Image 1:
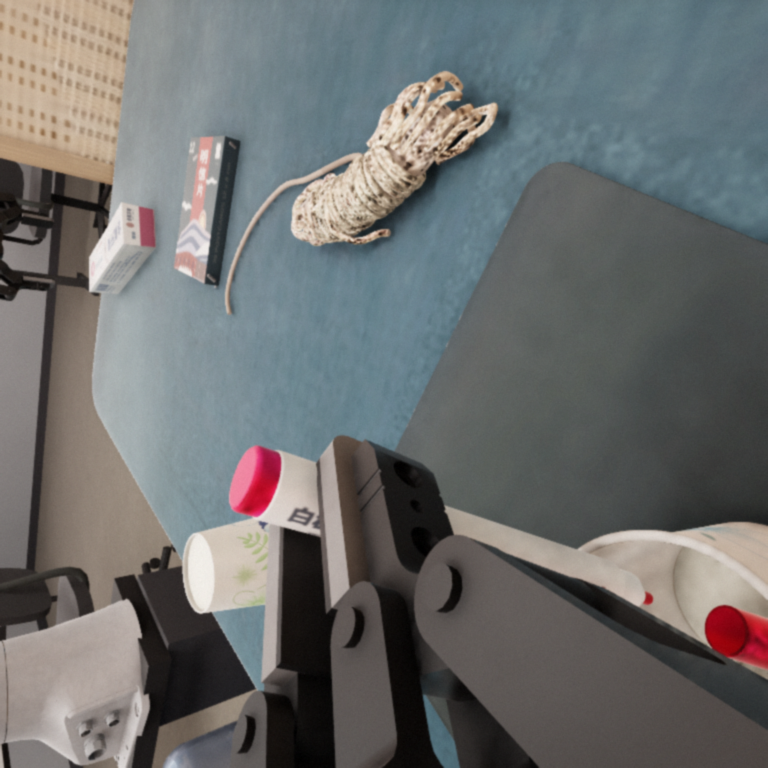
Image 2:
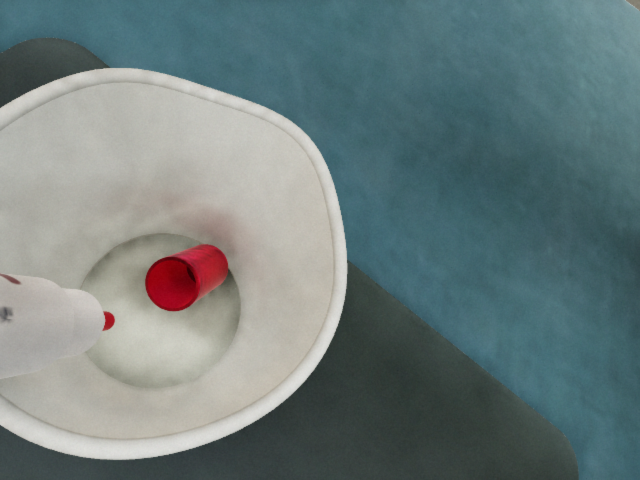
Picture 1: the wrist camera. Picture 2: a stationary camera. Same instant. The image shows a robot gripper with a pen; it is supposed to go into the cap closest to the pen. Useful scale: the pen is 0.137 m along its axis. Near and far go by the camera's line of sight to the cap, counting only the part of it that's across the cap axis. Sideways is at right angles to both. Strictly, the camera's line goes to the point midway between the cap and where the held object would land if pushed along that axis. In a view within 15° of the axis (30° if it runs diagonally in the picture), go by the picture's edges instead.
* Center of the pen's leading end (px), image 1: (649,598)
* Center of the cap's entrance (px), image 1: (725,630)
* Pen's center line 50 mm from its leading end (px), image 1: (542,566)
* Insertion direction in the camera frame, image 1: [0.91, 0.35, 0.22]
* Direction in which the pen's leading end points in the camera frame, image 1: [0.80, 0.36, 0.47]
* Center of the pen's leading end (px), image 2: (108,320)
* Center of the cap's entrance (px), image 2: (172,284)
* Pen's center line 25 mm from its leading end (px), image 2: (23,324)
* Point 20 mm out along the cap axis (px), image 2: (138,302)
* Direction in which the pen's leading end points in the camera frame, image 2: [0.02, 0.17, 0.99]
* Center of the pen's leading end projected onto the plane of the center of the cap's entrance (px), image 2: (165,290)
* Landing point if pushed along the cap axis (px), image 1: (721,622)

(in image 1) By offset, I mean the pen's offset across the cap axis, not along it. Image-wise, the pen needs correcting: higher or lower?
Lower

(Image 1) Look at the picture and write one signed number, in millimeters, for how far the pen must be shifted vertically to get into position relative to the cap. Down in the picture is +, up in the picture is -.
+1.9 mm

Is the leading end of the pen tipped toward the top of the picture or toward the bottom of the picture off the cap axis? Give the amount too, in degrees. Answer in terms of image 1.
Up, 0.9°

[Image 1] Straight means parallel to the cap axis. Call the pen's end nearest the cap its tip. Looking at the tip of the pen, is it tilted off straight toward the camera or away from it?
Away

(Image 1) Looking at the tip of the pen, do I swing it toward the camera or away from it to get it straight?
Toward

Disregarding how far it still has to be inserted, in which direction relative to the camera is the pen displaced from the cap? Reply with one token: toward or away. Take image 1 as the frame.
away

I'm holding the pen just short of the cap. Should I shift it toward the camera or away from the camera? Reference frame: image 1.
I should shift it toward the camera.

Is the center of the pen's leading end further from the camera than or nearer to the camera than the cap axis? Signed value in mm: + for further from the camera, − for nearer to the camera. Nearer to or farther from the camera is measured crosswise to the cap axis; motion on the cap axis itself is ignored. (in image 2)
2.5
